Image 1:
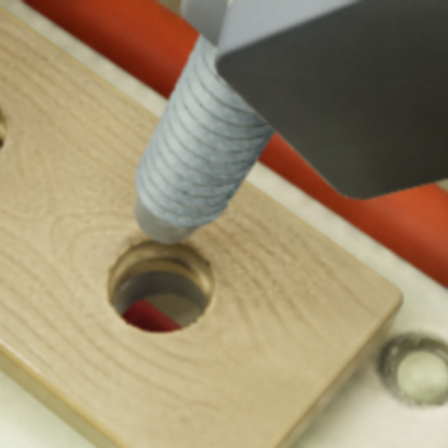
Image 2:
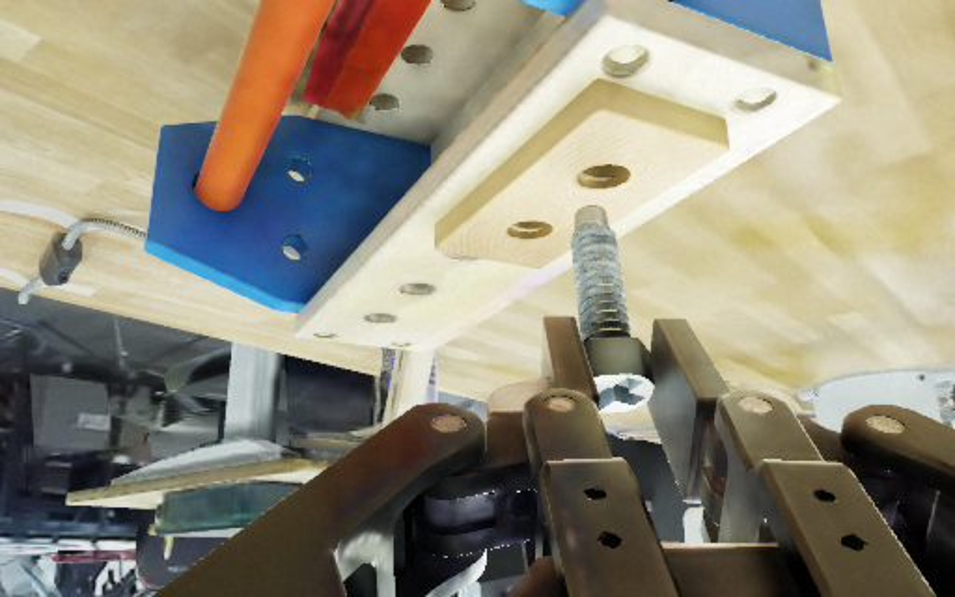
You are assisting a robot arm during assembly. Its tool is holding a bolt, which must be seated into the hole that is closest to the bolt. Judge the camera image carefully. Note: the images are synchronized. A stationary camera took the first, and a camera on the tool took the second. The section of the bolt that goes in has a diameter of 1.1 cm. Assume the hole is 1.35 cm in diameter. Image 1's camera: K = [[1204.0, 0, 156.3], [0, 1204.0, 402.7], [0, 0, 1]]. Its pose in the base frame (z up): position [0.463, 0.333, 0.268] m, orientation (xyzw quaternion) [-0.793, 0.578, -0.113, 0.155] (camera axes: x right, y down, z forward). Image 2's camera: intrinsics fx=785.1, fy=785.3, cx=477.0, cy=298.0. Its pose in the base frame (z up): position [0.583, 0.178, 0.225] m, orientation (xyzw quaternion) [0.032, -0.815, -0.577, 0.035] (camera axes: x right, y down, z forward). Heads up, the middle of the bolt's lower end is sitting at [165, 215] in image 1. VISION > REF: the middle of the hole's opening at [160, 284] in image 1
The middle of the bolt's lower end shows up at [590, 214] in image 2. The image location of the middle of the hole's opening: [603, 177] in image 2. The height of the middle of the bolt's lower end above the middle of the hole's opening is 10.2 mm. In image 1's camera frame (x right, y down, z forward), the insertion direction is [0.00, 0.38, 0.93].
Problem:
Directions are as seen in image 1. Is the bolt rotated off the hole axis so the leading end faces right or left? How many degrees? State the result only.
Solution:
left, 14°
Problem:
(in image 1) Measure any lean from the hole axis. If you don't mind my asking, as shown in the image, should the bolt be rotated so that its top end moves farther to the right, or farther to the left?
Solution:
Its top end should move 14° farther to the left.
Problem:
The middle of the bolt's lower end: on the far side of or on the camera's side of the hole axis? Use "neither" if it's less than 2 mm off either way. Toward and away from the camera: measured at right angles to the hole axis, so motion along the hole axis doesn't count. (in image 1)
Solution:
far side
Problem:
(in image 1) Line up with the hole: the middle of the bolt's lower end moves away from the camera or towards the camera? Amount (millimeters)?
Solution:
towards, 4 mm
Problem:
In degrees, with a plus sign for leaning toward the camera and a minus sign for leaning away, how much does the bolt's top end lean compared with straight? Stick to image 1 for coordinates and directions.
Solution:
+3°
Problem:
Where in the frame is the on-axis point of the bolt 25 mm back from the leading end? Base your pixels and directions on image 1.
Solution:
[227, 104]
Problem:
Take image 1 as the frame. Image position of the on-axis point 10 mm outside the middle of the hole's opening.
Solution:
[160, 245]
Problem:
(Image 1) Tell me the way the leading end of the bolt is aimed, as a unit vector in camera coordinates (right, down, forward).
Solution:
[-0.25, 0.31, 0.92]
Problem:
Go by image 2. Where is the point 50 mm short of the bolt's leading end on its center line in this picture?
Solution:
[612, 390]
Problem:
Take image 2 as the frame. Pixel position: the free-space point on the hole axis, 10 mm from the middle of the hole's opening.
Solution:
[606, 213]
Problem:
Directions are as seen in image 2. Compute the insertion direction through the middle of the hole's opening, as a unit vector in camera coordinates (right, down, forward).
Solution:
[-0.02, -0.94, 0.33]
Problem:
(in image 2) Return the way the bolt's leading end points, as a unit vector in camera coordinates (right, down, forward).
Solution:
[-0.02, -0.83, 0.56]
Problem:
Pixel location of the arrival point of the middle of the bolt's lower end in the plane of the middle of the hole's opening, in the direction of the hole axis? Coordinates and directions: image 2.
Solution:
[587, 178]
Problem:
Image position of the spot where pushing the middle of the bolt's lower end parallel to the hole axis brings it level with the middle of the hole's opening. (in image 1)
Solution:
[165, 256]
